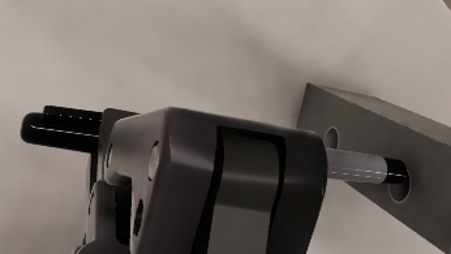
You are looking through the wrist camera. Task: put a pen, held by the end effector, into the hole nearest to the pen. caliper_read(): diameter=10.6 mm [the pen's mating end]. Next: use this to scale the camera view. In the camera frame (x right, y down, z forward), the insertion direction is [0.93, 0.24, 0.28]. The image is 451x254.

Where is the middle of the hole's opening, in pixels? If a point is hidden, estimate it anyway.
(399, 183)
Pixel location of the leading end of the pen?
(400, 172)
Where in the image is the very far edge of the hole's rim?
(389, 181)
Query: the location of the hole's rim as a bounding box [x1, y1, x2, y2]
[389, 166, 409, 201]
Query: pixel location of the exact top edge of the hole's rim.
(401, 166)
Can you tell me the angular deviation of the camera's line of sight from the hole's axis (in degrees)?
54.6
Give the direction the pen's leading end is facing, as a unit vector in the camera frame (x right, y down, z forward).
[0.92, 0.20, 0.34]
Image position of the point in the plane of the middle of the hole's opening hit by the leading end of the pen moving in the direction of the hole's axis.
(403, 172)
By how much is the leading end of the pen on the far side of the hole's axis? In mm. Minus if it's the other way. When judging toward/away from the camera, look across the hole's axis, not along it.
-2
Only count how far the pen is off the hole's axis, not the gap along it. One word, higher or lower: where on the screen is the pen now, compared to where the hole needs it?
higher
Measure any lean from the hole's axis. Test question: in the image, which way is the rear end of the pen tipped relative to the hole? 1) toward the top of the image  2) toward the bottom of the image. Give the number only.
2
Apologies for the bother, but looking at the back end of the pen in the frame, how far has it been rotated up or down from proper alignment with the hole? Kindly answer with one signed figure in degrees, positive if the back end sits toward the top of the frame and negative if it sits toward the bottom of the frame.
-2.9°
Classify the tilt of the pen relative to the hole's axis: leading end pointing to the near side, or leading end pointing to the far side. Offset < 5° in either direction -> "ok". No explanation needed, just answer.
ok
